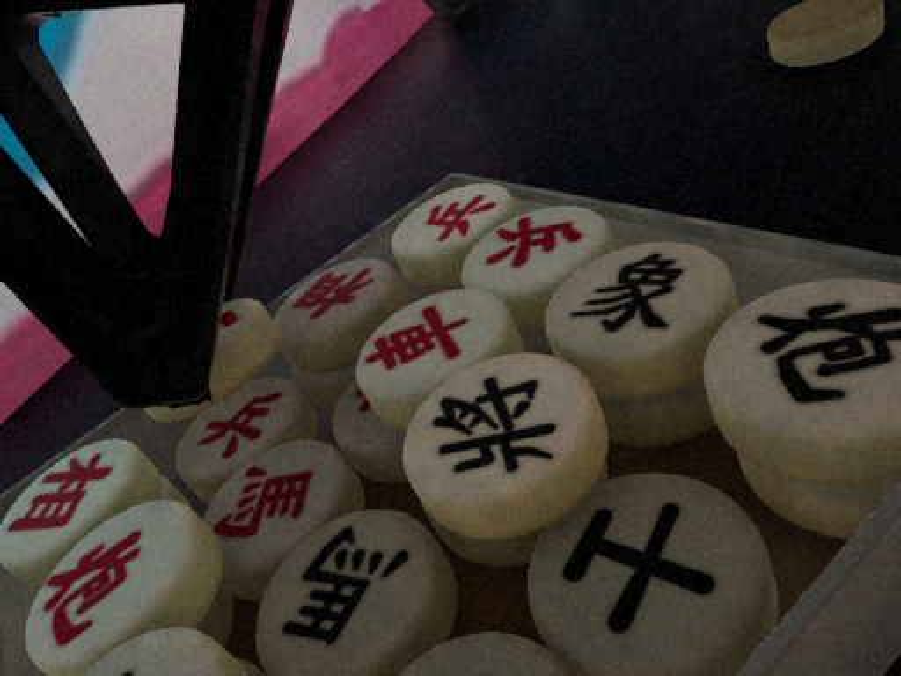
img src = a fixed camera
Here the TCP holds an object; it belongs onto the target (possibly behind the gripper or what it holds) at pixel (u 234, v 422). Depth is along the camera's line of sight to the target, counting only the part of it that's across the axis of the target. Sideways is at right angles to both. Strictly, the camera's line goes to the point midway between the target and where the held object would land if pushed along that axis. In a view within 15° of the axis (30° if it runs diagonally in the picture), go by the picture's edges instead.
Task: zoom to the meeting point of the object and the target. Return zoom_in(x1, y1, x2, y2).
zoom_in(150, 250, 430, 530)
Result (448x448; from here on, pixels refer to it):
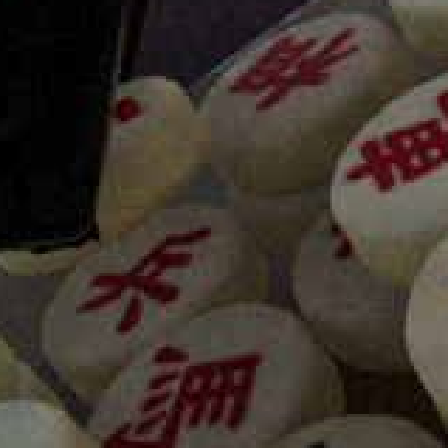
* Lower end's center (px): (113, 203)
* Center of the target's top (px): (135, 275)
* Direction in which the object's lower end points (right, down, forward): [0.43, 0.80, 0.41]
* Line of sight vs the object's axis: 72°
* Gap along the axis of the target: 9.8 mm
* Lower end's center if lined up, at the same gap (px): (87, 216)
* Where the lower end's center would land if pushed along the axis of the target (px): (160, 263)
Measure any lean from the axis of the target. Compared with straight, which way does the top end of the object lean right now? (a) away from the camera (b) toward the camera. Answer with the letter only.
a
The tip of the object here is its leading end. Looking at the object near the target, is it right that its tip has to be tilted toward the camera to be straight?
No
